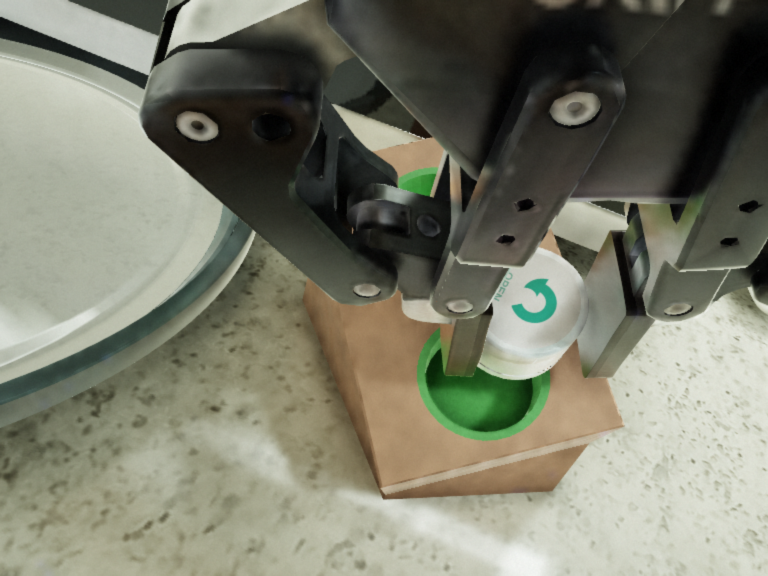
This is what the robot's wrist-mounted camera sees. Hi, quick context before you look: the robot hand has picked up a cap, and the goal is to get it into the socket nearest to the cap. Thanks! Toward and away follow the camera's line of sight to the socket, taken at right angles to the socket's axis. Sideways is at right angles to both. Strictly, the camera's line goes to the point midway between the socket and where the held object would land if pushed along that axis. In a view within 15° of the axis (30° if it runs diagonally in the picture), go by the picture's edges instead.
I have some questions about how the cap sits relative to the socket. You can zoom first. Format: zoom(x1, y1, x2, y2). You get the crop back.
zoom(400, 180, 740, 520)
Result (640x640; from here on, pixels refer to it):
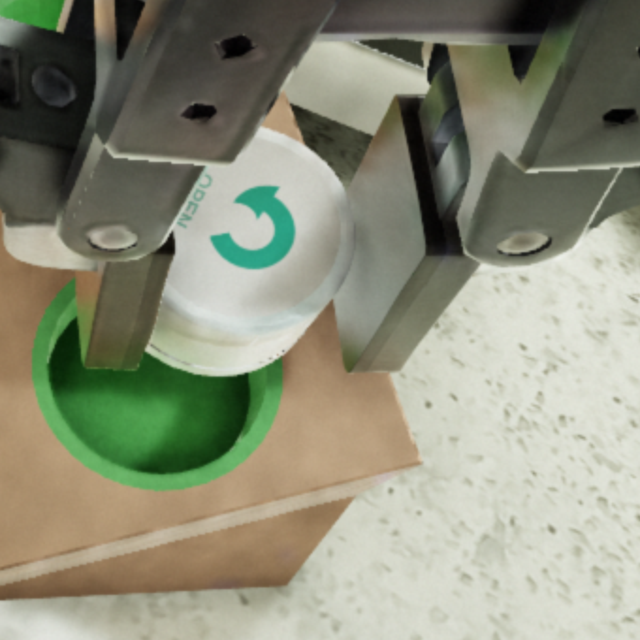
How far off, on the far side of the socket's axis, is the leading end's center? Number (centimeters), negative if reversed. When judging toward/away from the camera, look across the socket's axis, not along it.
1.44
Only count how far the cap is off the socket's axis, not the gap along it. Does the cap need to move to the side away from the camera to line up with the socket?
No
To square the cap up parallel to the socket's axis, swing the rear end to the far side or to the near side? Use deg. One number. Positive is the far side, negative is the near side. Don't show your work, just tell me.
-1
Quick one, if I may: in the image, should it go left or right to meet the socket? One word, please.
left
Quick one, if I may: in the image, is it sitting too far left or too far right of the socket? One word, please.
right
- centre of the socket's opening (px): (156,366)
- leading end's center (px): (210,275)
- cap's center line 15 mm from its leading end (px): (229,242)
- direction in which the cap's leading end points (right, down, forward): [0.02, 0.36, 0.93]
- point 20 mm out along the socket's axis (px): (172,332)
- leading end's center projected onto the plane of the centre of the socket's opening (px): (204,287)
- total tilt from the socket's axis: 1 degree
